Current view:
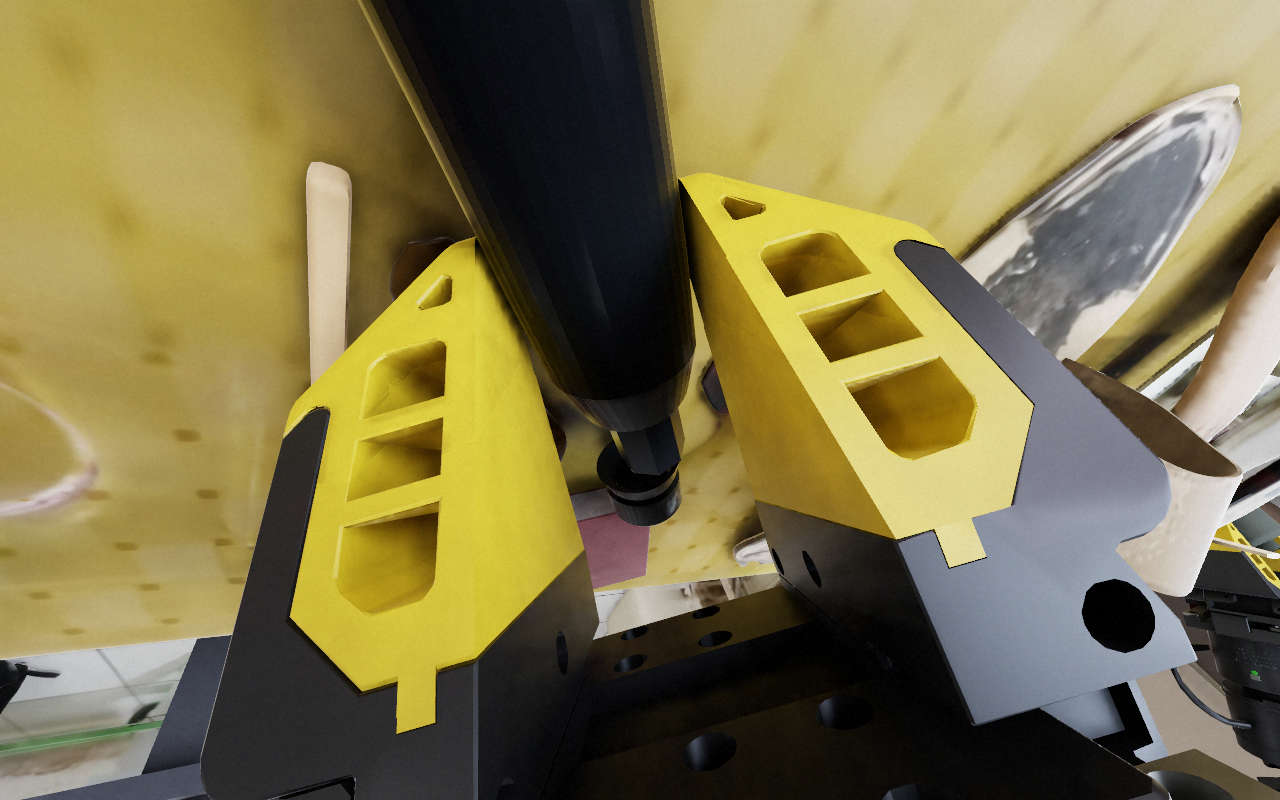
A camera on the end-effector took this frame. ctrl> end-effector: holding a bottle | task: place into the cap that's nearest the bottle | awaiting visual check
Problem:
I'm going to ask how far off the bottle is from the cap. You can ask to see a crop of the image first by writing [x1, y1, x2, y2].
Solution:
[480, 190, 840, 550]
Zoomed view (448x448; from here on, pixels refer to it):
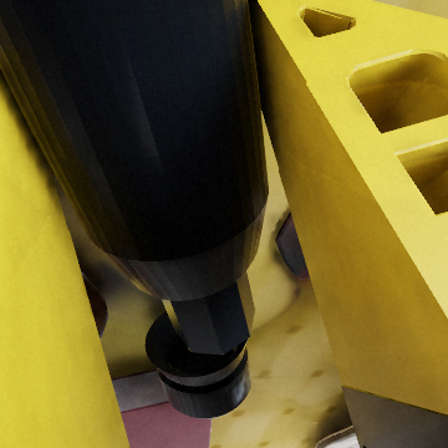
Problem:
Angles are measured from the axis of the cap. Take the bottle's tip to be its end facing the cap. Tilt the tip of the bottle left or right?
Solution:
Left
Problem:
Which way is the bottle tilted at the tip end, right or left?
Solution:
Right
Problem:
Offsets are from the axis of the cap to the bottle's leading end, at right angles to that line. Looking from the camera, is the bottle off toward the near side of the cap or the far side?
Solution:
Near side
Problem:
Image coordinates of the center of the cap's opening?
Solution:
(197, 335)
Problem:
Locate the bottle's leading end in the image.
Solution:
(215, 321)
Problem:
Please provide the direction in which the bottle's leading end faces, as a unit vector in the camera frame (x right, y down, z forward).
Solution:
[0.20, 0.67, 0.72]
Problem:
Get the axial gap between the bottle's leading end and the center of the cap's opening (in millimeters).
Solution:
10
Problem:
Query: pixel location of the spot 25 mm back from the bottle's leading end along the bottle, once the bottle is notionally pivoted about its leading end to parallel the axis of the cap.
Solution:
(201, 243)
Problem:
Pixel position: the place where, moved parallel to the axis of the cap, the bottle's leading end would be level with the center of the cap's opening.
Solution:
(219, 346)
